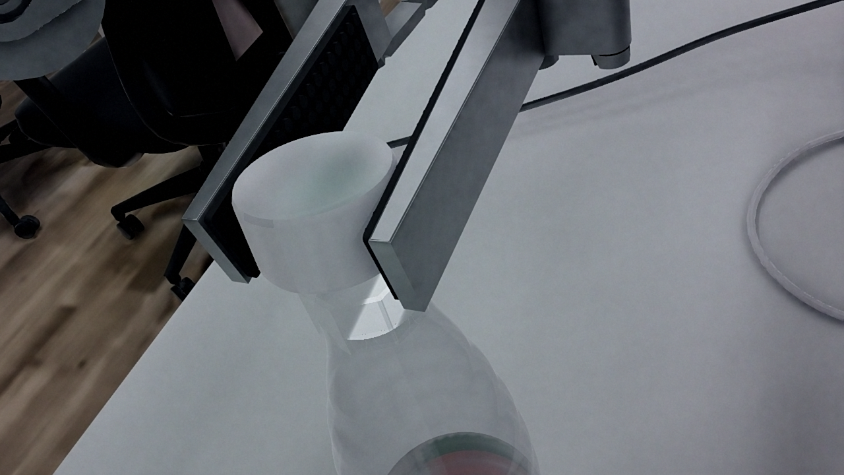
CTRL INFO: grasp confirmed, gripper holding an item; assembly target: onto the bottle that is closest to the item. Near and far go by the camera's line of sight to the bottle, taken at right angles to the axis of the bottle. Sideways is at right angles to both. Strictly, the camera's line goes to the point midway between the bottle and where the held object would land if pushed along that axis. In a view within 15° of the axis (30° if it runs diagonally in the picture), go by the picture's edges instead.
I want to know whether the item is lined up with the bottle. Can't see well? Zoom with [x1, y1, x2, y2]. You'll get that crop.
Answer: [160, 130, 420, 390]
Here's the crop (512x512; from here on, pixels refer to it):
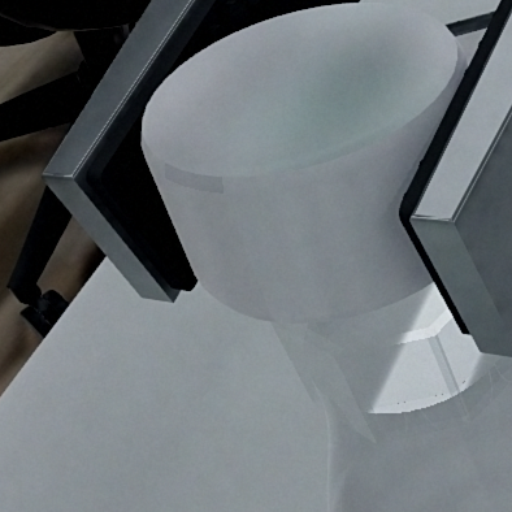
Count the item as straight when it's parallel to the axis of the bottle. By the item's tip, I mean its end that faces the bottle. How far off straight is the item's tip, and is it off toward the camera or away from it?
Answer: 6°, toward the camera
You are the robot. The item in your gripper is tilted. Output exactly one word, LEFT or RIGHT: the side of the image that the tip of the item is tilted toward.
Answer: LEFT
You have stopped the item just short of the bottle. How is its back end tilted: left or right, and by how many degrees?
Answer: Right, 5°
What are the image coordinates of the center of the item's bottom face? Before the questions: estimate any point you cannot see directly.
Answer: [347, 227]
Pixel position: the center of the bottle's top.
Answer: [384, 258]
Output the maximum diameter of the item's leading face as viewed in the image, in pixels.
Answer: 307 px
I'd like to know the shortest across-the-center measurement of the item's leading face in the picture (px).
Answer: 174 px
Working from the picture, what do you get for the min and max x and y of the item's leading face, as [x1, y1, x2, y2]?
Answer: [199, 140, 496, 331]
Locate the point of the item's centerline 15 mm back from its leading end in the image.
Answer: [309, 111]
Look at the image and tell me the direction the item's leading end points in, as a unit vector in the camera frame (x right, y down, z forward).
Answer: [0.19, 0.79, 0.58]
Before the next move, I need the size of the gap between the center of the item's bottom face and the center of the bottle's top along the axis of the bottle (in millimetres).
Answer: 6.4 mm
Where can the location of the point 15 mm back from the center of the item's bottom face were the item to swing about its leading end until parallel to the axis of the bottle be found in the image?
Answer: [300, 123]
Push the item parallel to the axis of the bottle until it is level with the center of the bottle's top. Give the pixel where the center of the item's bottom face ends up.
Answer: [365, 267]
